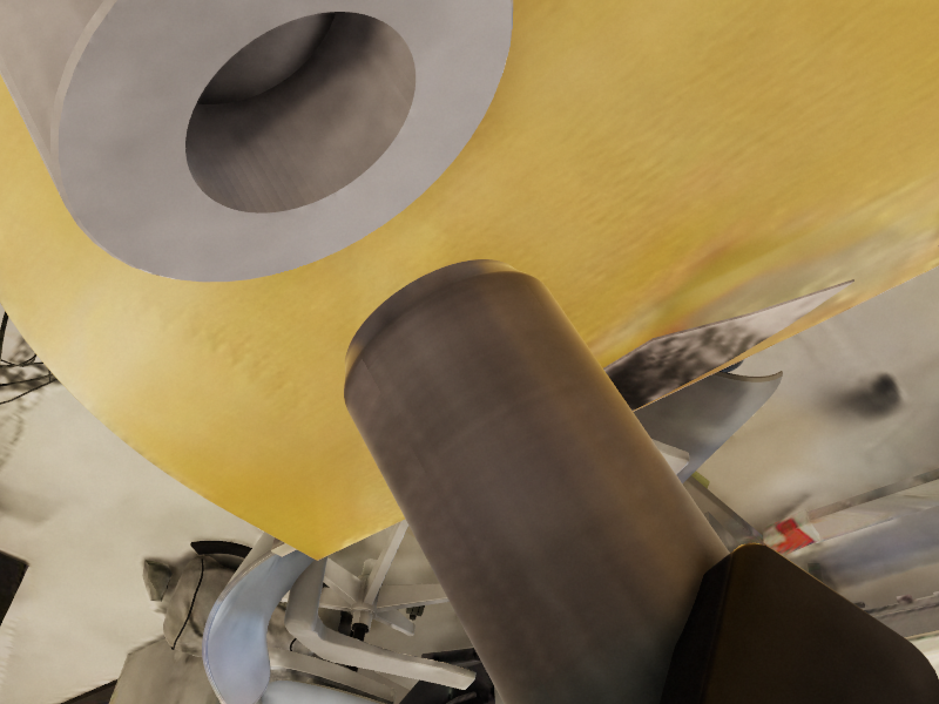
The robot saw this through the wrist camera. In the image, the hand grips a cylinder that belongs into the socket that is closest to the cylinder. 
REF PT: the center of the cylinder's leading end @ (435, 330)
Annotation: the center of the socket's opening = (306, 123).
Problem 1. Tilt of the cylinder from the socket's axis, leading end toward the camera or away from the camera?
away
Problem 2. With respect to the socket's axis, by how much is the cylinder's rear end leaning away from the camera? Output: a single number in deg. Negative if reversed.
-5.4
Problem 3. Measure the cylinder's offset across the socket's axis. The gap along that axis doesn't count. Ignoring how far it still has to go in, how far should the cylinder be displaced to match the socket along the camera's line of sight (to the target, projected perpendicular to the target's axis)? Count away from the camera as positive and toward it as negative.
-2 mm
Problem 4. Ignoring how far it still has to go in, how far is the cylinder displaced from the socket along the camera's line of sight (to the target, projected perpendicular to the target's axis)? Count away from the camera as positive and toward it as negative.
+2 mm
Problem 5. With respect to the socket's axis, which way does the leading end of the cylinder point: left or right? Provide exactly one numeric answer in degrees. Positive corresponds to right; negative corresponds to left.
+0.4
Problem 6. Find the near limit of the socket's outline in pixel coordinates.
(254, 39)
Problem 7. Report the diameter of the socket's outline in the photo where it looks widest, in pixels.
252 px
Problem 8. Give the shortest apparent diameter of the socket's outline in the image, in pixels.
172 px
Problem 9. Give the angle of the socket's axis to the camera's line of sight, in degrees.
51.2 degrees
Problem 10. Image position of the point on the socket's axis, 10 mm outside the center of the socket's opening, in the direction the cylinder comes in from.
(341, 180)
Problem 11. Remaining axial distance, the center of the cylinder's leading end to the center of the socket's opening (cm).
3.3 cm
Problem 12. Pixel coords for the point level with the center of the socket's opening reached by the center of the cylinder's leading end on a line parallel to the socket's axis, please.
(312, 132)
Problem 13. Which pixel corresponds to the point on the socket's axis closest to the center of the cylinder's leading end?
(430, 324)
